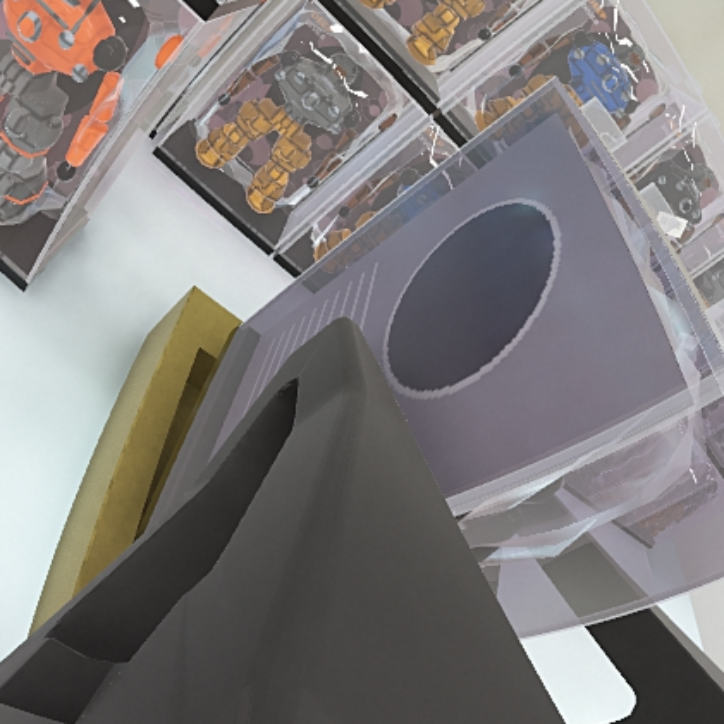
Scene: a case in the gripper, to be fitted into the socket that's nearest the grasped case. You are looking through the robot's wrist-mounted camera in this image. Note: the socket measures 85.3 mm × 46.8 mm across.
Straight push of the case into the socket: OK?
No. Swing the case's back end 2 degrees up in the image and 4 degrees farther from the camera, pivoting on its leading end. Twist it 5 degrees counterclockwise, as seen from its back end. Shift the case 0.06 cm farther from the camera. Then slide it straight in.
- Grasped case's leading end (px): (248, 487)
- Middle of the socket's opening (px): (231, 496)
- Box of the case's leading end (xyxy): [113, 331, 339, 664]
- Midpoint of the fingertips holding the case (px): (418, 413)
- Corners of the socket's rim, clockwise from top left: (199, 346), (309, 419), (282, 663), (115, 607)
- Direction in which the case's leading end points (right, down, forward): [-0.73, 0.53, 0.44]
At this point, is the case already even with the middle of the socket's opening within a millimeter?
No
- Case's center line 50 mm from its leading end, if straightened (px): (385, 412)
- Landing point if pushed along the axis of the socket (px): (229, 497)
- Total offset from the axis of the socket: 0.06 cm
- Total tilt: 4 degrees
